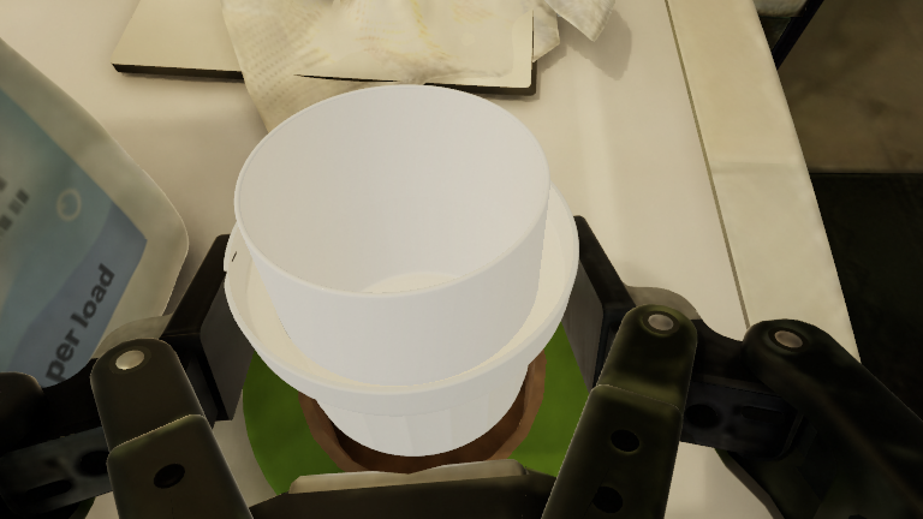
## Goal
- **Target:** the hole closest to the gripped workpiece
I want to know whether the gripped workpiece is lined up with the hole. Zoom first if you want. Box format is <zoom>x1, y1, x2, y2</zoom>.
<zoom>140, 69, 590, 519</zoom>
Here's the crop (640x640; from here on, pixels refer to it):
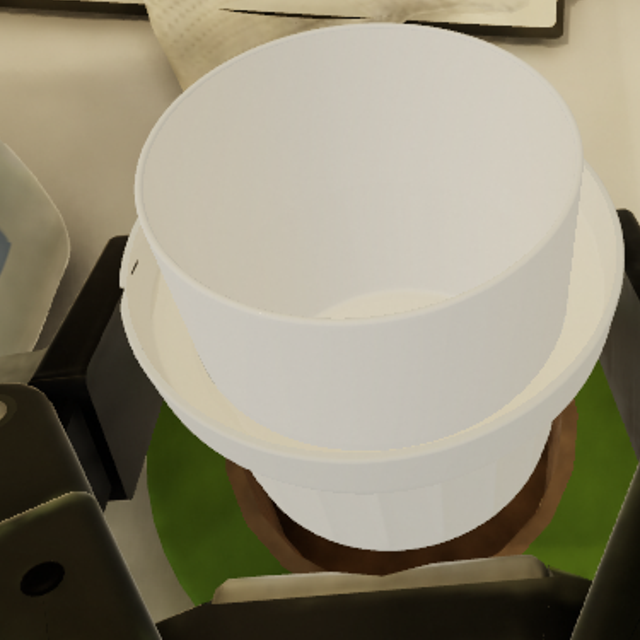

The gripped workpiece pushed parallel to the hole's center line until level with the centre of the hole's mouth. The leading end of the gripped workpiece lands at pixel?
(400, 415)

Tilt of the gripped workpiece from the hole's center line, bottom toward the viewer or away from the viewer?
toward

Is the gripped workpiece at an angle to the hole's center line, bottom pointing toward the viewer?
yes

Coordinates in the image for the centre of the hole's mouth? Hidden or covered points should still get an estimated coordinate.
(401, 415)

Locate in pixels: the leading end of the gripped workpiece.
(398, 406)

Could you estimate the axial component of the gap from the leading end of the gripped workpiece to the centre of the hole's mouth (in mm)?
6.0 mm

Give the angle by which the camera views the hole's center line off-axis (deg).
17.9 degrees

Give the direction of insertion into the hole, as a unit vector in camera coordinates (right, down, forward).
[-0.01, 0.47, 0.88]

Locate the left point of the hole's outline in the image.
(239, 448)

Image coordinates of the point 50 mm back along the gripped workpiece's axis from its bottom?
(372, 227)

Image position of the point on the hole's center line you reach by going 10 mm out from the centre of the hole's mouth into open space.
(398, 399)
